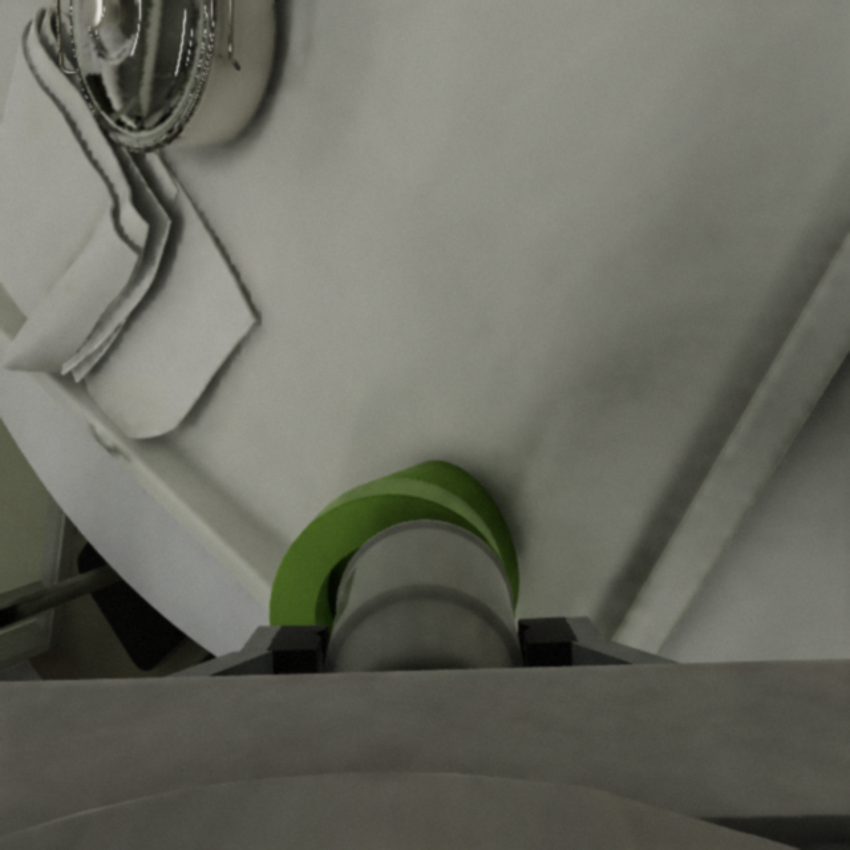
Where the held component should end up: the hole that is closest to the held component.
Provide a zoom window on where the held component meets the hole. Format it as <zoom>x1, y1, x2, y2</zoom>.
<zoom>200, 400, 590, 790</zoom>
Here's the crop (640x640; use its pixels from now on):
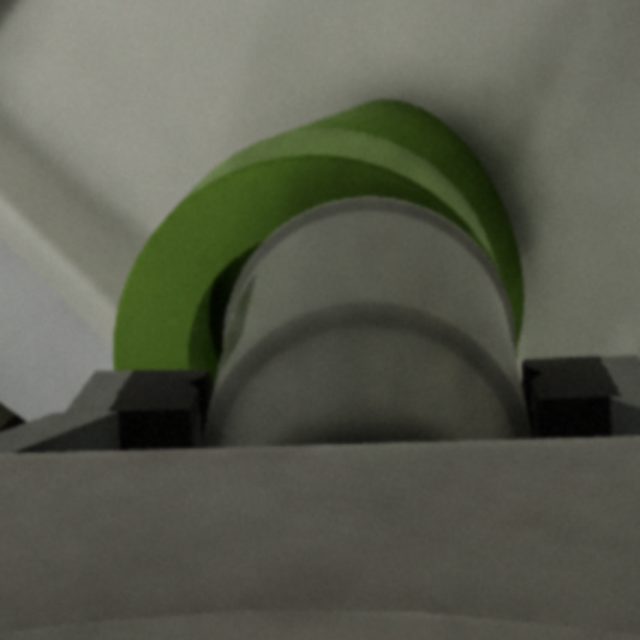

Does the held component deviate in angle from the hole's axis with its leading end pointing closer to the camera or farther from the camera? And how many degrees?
farther, 1°

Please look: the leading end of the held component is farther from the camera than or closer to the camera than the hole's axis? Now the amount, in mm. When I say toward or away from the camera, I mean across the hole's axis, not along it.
closer, 14.0 mm

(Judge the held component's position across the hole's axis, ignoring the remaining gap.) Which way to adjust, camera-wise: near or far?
Far.

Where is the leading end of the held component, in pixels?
[369, 338]

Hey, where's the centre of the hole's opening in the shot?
[314, 355]

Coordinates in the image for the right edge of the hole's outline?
[439, 374]

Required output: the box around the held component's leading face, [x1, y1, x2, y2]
[225, 195, 513, 479]

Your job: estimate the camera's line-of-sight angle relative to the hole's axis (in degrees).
19°

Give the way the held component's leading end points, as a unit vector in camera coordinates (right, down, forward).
[0.01, -0.05, 1.00]

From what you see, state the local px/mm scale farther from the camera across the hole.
5.3

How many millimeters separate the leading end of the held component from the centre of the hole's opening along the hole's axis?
29.5 mm

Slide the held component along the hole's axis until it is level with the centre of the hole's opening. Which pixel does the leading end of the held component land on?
[372, 288]

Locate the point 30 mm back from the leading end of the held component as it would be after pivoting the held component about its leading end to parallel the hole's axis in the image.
[364, 408]

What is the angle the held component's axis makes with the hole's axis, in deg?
1°

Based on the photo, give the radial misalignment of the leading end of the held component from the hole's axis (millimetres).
16.6 mm
